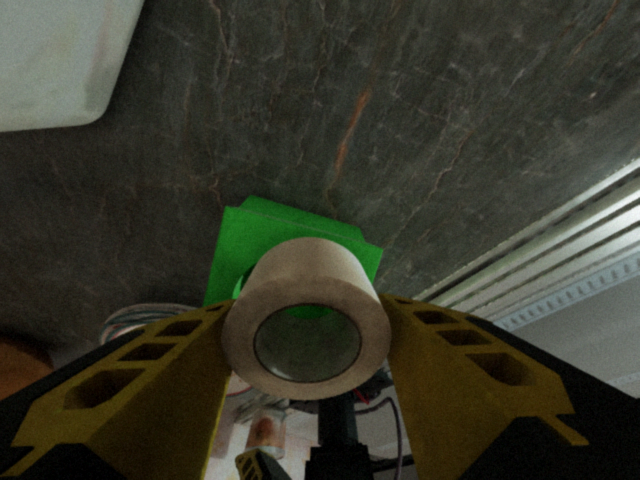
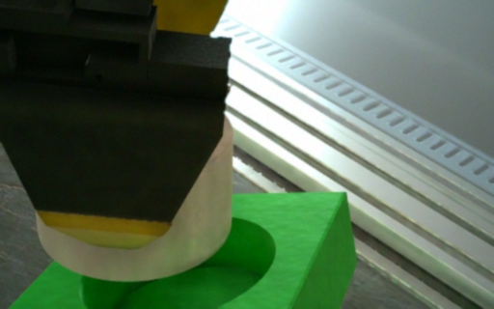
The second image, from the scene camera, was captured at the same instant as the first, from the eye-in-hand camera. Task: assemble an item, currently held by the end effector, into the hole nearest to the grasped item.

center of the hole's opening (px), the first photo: [287, 305]
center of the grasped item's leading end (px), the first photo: [309, 290]
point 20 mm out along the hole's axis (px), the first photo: [287, 323]
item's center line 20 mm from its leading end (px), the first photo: [308, 316]
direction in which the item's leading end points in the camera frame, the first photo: [-0.04, -0.36, 0.93]
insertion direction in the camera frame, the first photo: [-0.17, -0.15, 0.97]
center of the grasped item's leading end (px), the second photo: [136, 221]
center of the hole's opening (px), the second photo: [177, 264]
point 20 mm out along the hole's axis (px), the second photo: [164, 211]
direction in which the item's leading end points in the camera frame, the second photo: [-0.03, 0.86, 0.51]
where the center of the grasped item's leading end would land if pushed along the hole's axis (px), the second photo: [143, 251]
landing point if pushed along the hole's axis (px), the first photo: [307, 283]
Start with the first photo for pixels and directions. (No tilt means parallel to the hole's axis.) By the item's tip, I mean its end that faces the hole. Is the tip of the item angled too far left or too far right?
Too far right
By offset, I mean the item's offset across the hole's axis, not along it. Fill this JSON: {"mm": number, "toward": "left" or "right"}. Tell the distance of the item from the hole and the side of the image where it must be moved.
{"mm": 13.8, "toward": "left"}
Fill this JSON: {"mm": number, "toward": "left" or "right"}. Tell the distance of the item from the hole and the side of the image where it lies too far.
{"mm": 13.8, "toward": "right"}
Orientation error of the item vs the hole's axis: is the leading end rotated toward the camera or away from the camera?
toward
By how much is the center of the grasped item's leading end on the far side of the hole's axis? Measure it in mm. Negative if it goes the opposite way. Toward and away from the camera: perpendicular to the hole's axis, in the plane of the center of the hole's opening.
-12.5
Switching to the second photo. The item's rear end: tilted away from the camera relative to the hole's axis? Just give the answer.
no
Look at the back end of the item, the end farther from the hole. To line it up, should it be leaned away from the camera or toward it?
Away
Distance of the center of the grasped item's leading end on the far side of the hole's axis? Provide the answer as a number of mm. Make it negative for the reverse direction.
15.7
